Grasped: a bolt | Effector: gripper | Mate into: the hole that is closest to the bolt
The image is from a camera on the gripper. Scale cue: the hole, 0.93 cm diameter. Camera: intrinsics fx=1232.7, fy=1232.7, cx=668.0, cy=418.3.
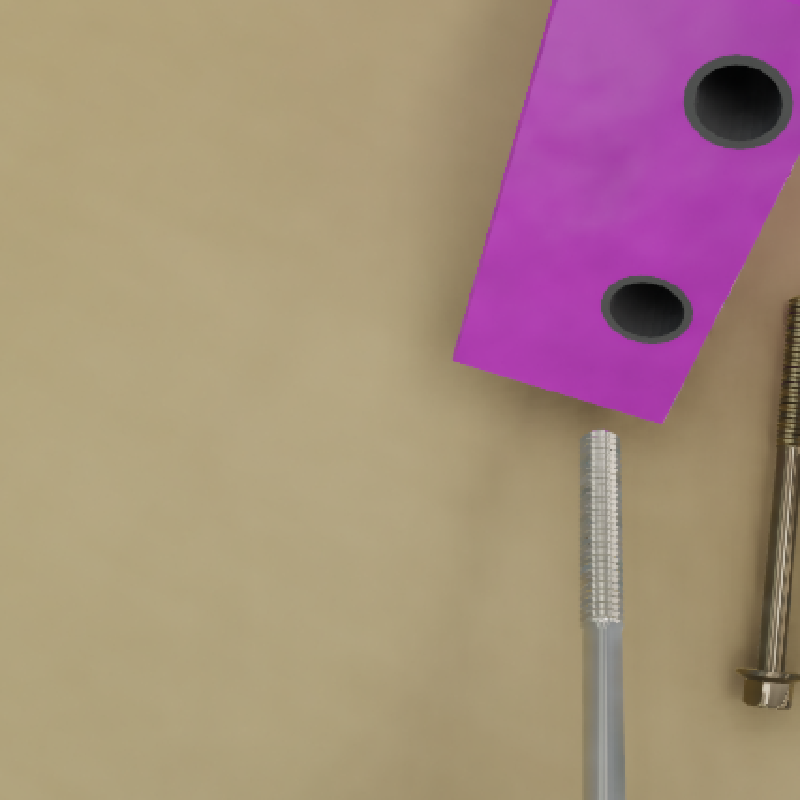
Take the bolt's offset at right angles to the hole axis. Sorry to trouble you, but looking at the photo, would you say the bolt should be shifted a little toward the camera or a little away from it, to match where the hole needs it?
toward

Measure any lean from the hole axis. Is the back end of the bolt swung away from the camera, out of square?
Yes

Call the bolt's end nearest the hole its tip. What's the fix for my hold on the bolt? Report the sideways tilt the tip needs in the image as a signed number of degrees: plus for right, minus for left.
10°

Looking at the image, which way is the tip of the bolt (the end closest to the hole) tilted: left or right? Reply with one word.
left

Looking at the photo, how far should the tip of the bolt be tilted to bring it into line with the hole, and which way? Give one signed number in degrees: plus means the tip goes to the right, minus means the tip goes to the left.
10°

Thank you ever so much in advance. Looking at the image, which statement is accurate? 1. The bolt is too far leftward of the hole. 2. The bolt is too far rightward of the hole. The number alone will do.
1

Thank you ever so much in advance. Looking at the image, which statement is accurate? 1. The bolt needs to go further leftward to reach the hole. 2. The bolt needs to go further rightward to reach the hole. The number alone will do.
2
